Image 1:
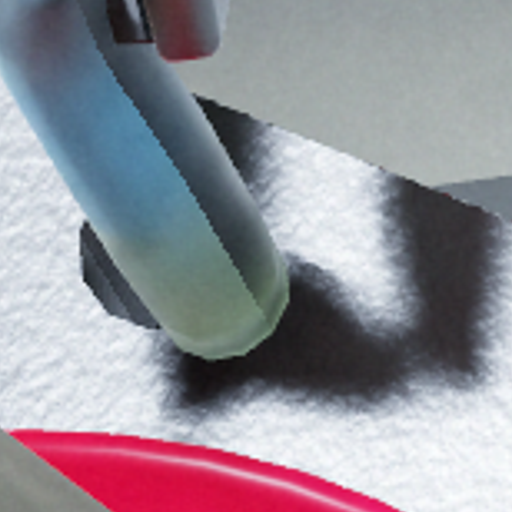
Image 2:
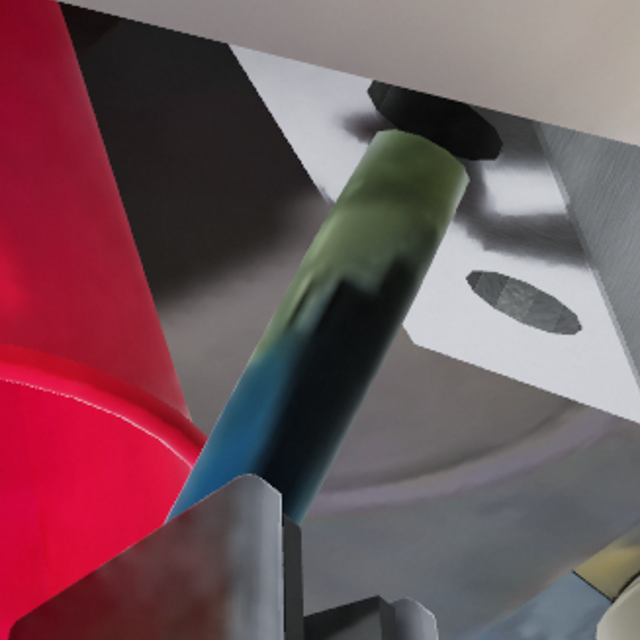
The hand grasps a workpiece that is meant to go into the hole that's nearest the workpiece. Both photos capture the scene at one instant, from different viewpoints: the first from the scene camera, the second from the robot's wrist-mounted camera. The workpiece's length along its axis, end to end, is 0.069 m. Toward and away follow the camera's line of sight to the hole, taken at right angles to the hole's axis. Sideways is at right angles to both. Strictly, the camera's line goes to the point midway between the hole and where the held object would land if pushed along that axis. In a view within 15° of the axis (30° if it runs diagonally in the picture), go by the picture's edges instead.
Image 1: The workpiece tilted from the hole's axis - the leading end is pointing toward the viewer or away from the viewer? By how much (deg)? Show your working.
If it were straight, the workpiece would be seen about 19° from end-on
It's seen about 23° from end-on
Its back end leans 23 - 19 = 4° away from the viewer, so its leading end points toward the viewer
=> toward, 4 deg
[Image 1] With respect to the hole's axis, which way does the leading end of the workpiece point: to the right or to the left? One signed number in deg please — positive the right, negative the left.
1
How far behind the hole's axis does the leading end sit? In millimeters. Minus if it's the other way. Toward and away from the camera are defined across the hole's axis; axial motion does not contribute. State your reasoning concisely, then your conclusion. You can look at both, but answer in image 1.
Image 1: leading end at [224, 296], hole at [168, 241]
Image 2: leading end at [420, 159], hole at [435, 119]
Let g be the gap along the axis, d the offset away from image 1's camera, and s the offset to the right in image 1
s ≈ 1.5 mm
In image 1 it looks -5.3 mm out along the axis: 0.34 g + 0.94 d = -5.3
In image 2 it looks 3.8 mm out along the axis: 0.92 g - 0.38 d + 0.06 s = 3.8
Solving: g = 1.5 mm, d = -6.2 mm
=> -6.2
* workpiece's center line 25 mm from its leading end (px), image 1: [148, 172]
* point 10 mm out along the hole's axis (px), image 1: [143, 198]
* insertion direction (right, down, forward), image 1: [0.17, 0.31, 0.93]
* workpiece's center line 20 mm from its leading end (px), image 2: [323, 346]
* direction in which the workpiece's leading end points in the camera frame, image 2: [0.44, -0.81, 0.39]
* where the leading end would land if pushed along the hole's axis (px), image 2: [427, 146]
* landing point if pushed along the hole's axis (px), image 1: [227, 302]
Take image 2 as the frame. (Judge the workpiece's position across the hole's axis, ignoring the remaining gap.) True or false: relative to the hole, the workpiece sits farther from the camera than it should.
True
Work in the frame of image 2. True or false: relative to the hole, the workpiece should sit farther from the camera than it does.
False
